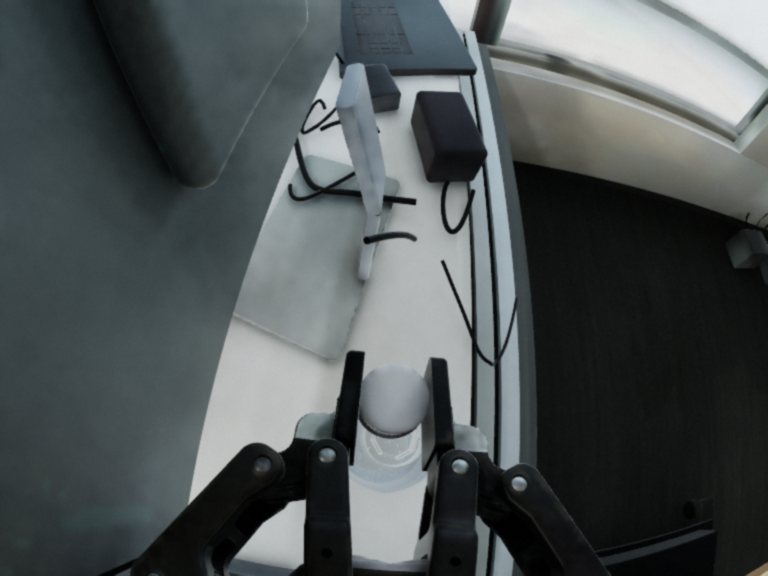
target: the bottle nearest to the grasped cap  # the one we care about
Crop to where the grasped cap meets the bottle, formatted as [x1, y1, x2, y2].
[270, 320, 430, 480]
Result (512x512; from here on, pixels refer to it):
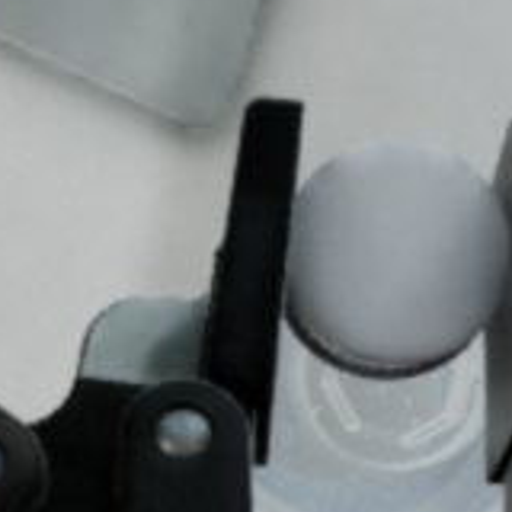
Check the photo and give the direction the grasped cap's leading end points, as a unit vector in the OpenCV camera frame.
[-0.07, 0.42, 0.90]
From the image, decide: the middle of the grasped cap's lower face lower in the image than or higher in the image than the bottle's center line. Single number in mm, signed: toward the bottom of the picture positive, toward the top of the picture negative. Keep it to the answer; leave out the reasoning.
-12
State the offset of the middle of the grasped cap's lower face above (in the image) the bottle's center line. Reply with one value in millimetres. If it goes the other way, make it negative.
12
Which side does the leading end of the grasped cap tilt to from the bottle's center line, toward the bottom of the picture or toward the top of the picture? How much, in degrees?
1° down
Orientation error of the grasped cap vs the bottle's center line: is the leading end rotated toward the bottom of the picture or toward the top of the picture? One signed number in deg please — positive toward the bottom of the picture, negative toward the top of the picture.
1
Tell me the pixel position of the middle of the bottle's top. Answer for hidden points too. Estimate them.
[402, 373]
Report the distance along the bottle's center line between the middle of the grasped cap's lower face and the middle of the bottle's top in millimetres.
Can't tell exactly from nearly end-on: probably 14 to 33 mm. A look from the side would settle it.
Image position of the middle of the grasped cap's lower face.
[385, 268]
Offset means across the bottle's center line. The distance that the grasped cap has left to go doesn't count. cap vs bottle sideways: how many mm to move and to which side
5 mm, right
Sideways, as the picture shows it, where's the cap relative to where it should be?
Too far left
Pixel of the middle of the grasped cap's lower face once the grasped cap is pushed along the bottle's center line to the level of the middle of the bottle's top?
[369, 290]
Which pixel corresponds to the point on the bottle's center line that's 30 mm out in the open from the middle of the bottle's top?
[428, 364]
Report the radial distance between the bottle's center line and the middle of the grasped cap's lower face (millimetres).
13
